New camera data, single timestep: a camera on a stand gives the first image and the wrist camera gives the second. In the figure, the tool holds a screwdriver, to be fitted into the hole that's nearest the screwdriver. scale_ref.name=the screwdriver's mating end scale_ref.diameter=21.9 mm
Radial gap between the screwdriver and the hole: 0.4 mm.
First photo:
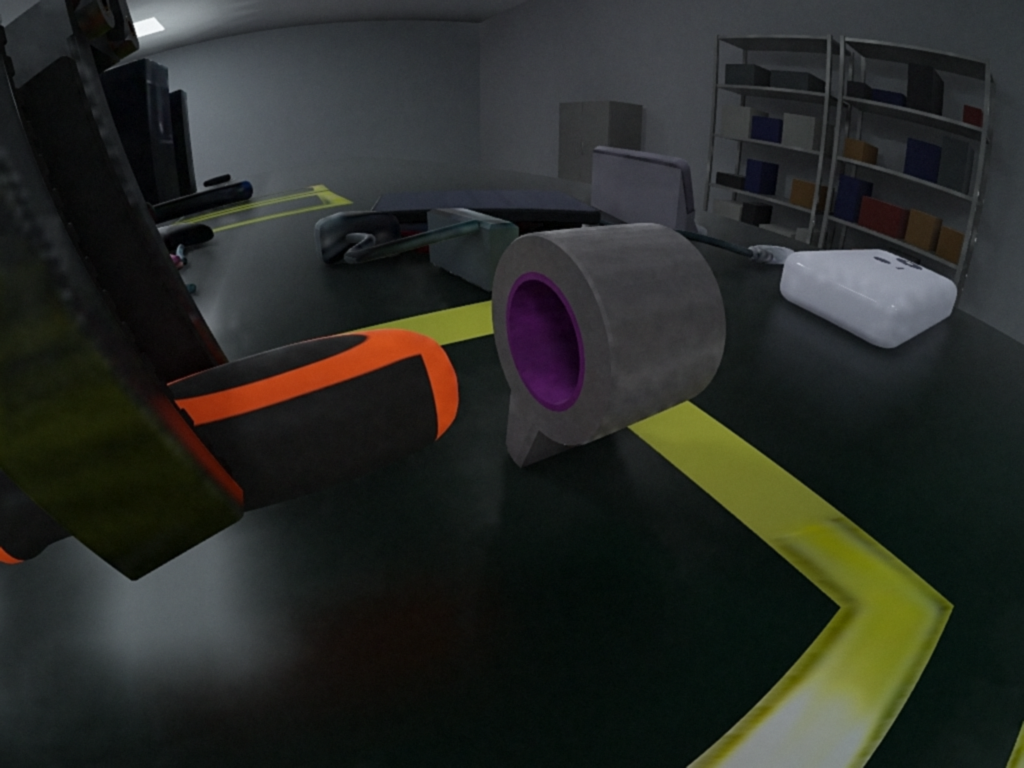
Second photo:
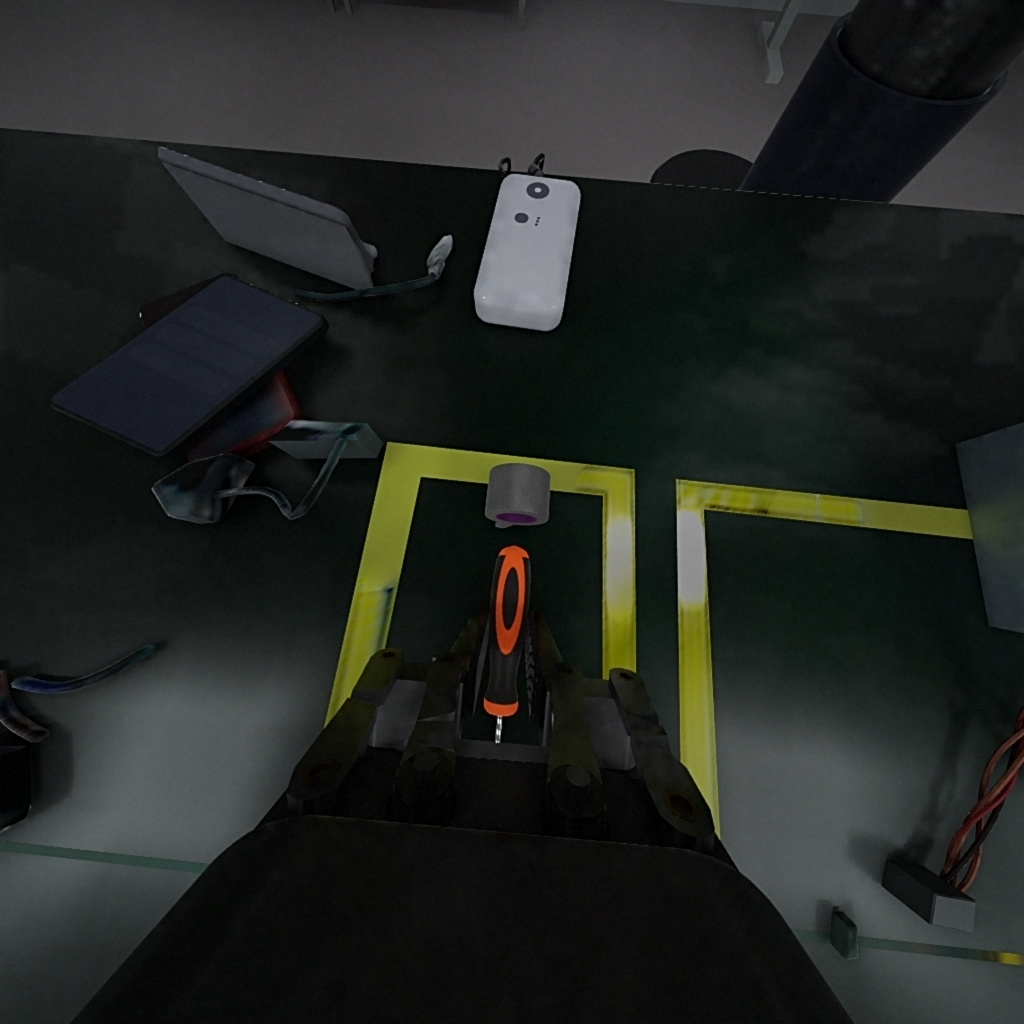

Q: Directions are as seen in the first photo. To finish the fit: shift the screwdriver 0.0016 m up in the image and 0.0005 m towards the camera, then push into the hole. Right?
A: Yes. It's already straight, so go ahead.
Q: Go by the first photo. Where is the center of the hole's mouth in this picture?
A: (540, 342)
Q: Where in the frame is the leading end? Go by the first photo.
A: (456, 375)
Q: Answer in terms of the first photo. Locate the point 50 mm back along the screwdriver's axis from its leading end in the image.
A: (160, 460)
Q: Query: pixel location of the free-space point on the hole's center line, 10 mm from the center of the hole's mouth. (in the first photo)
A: (490, 355)
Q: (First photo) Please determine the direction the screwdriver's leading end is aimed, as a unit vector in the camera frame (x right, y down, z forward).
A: [0.87, -0.26, 0.42]
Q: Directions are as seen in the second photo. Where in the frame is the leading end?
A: (514, 545)
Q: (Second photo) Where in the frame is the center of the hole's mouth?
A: (516, 518)
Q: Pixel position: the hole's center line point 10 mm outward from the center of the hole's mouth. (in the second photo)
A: (515, 534)
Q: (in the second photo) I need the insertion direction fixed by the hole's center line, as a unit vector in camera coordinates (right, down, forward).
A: [0.08, -0.96, 0.25]
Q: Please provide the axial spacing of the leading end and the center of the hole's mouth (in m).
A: 0.0167 m
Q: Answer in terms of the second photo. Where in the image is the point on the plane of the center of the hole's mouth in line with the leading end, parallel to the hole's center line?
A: (516, 519)
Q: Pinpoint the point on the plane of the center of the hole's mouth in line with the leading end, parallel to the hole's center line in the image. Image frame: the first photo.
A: (541, 352)
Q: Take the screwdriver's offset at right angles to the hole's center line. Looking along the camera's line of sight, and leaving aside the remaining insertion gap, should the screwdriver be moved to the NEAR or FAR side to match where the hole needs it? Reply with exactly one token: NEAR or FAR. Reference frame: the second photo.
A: NEAR
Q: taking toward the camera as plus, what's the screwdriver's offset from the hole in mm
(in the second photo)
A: -1.7 mm
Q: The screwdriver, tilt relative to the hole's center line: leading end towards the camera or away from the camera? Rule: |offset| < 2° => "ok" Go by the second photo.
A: ok
